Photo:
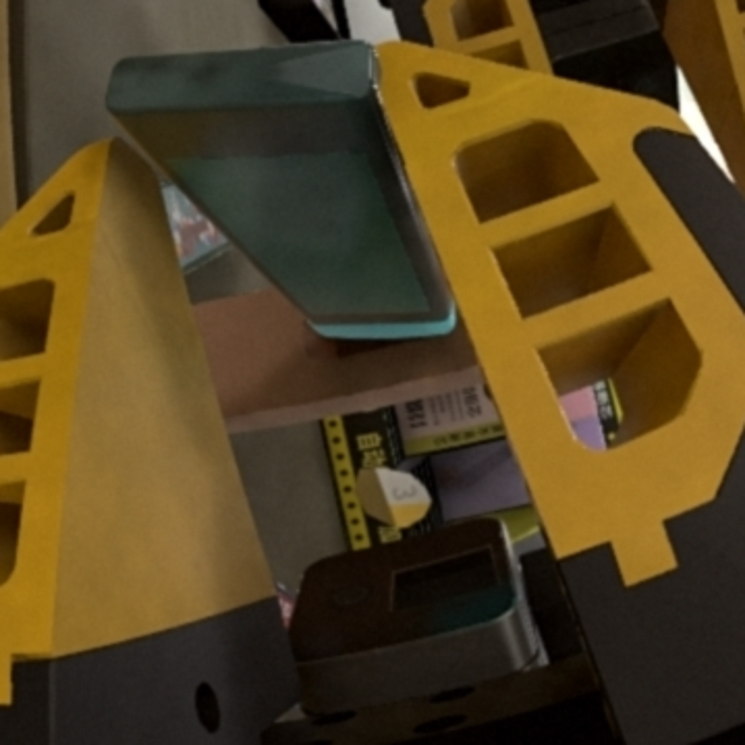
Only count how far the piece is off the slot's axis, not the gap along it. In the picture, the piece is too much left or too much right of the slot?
Too much right
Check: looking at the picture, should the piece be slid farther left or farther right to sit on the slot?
Farther left
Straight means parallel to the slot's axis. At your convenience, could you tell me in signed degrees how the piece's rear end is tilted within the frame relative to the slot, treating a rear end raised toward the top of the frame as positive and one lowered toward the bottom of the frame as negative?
+4°
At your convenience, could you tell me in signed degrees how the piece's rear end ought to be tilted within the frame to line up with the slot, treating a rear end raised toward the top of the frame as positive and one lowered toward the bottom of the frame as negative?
-4°
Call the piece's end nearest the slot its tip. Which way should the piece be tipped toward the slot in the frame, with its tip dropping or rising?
rising
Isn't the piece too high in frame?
No
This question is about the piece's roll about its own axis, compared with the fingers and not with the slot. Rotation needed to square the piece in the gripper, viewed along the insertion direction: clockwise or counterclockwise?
Counterclockwise
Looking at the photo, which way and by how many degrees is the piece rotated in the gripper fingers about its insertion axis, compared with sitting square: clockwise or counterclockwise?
clockwise, 16°
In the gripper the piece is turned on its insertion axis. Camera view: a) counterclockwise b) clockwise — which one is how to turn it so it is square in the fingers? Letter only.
a
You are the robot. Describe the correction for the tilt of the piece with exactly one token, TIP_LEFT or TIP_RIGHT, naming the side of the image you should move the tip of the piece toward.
TIP_RIGHT
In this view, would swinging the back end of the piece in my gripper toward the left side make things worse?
No
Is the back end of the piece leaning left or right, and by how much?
Right, 6°
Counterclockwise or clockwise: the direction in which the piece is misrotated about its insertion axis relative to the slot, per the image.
clockwise
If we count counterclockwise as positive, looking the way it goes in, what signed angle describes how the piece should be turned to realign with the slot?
11°
